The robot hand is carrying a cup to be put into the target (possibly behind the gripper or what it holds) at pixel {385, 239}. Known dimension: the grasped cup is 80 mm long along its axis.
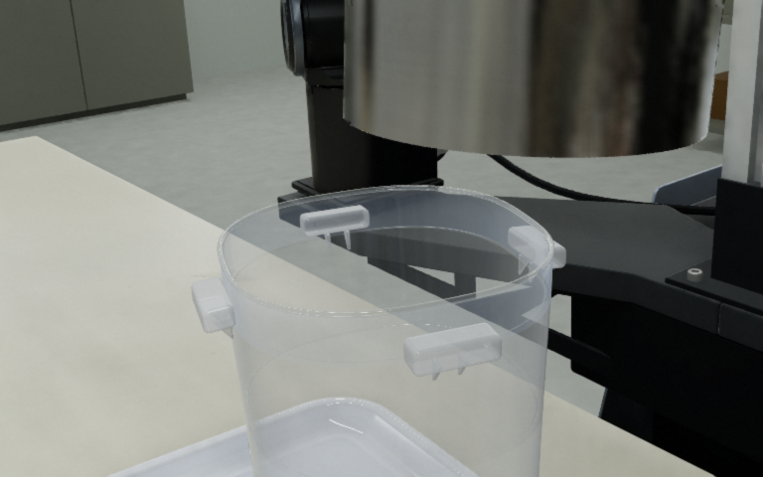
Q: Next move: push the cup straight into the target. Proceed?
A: No. Swing the cup's top 3° to the left and 3° toward the viewer, pivoting on its bottom. Move the cup 29.0 mm to the left and 22.0 mm away from the viewer. Then push it straight in.
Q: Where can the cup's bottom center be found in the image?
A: (520, 117)
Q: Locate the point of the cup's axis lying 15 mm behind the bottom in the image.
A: (525, 38)
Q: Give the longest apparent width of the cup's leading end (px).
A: 365 px
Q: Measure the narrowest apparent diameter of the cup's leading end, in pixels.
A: 66 px
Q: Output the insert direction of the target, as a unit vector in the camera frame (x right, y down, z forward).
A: [0.04, 0.93, 0.36]
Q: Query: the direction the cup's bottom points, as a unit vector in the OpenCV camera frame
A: [-0.02, 0.95, 0.31]
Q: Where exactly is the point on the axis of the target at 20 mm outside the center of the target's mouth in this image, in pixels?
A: (382, 156)
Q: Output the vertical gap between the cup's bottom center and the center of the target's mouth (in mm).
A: 33.7 mm
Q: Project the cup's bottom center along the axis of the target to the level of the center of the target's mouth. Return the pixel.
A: (517, 275)
